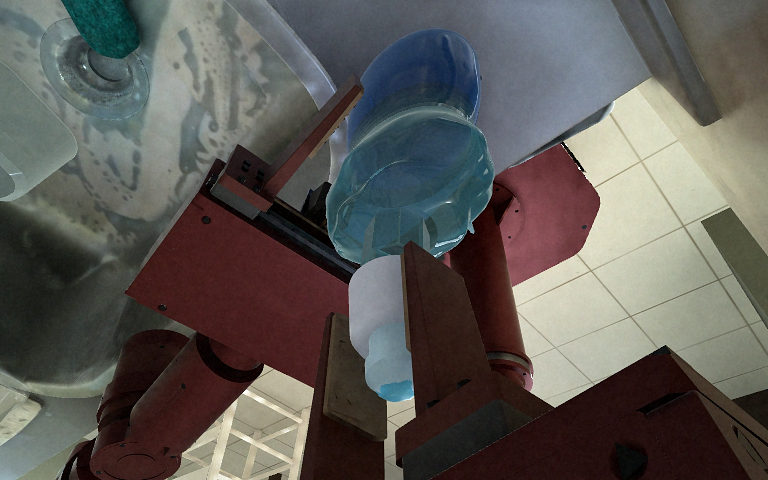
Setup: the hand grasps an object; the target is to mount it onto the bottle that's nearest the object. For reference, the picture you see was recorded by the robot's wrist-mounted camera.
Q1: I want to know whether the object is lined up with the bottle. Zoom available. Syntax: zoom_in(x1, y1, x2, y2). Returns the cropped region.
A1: zoom_in(270, 170, 530, 430)
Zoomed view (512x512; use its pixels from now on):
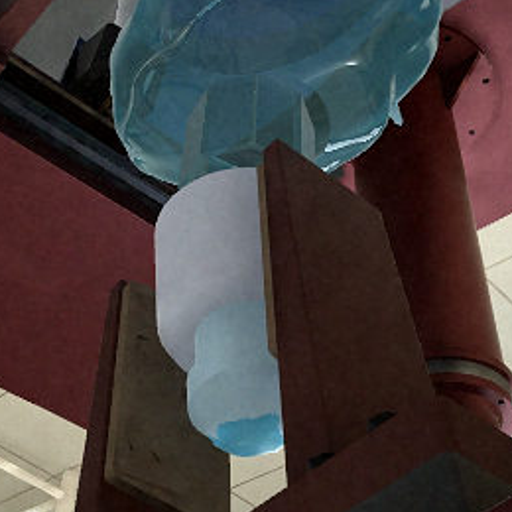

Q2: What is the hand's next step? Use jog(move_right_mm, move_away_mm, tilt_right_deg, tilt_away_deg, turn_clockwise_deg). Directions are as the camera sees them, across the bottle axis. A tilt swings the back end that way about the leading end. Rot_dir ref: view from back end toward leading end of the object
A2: jog(0.4, 1.6, -7, 2, 0)
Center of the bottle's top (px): [247, 193]
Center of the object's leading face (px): [242, 234]
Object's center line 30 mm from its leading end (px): [258, 374]
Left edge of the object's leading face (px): [154, 236]
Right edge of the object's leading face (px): [329, 231]
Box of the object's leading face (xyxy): [155, 167, 330, 293]
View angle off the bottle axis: 44 deg
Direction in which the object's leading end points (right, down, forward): [-0.07, -0.63, 0.78]
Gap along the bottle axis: 11.8 mm
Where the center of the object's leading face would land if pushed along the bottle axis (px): [245, 187]
